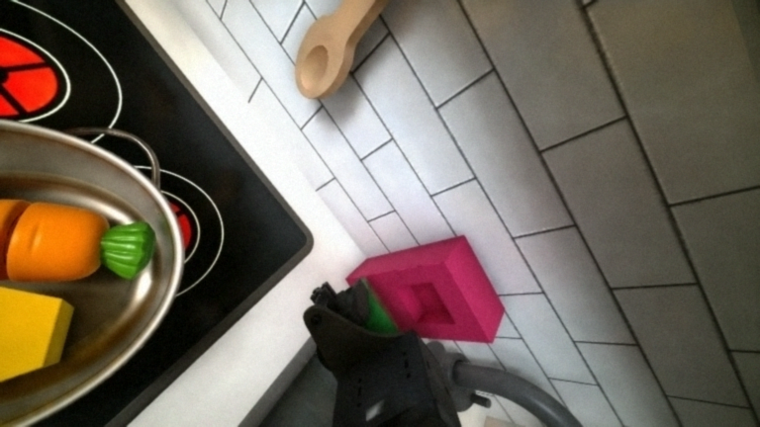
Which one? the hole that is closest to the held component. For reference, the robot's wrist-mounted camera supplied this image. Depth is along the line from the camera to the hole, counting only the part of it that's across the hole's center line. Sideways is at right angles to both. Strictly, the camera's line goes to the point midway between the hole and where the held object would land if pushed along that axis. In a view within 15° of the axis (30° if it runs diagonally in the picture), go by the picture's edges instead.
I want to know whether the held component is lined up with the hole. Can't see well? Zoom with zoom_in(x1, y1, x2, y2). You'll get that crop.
zoom_in(330, 180, 520, 370)
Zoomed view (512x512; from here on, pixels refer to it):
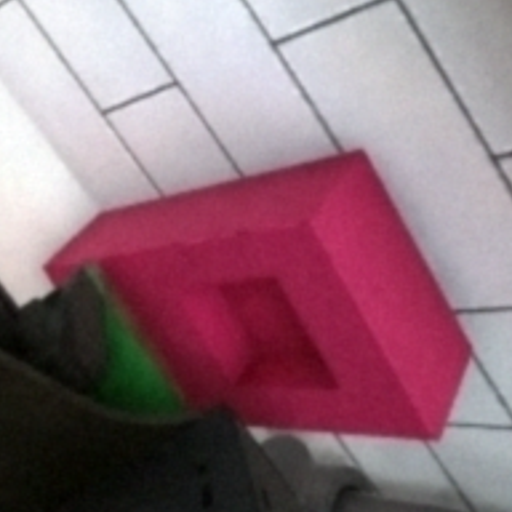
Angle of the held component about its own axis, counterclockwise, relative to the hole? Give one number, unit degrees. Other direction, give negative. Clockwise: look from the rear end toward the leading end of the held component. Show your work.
Across its leading end, its midline runs from (101, 282) to (176, 381)
Matched to the hole, that would run from (101, 282) to (177, 382)
So it's rolled about 0°
Answer: 0
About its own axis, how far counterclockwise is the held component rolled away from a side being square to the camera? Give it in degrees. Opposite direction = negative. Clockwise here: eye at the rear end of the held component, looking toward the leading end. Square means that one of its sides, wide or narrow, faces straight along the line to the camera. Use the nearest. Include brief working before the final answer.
Across its leading end, its midline runs from (101, 282) to (176, 381)
Square to the camera, that would run from (101, 277) to (180, 391)
So it's rolled about 25° clockwise
Answer: -25
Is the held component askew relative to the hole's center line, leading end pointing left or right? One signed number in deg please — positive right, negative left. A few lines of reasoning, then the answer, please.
Leading end at (140, 333)
10 mm back along its center line: (110, 355)
If it were straight, that would be at (118, 358)
The difference has a component of 9.5 px left
At about 3.81 px/mm, that's 9.5 / 3.81 = 2.5 mm
Its rear end leans asin(2.5 / 10) = 14° that way, so its leading end points right
Answer: 14
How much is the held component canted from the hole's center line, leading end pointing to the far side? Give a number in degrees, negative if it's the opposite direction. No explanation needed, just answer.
-35
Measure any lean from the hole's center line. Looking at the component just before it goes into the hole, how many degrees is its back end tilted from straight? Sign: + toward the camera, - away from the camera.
-35°
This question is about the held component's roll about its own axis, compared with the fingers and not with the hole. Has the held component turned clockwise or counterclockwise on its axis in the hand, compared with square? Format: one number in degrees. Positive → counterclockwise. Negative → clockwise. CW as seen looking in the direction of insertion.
0
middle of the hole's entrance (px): (252, 335)
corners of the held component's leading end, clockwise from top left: (92, 260), (161, 351), (195, 418), (112, 310)
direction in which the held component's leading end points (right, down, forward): [0.80, -0.59, 0.10]
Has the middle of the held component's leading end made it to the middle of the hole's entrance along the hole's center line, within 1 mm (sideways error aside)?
no
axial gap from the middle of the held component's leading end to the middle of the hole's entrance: 22.8 mm
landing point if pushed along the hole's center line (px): (183, 280)
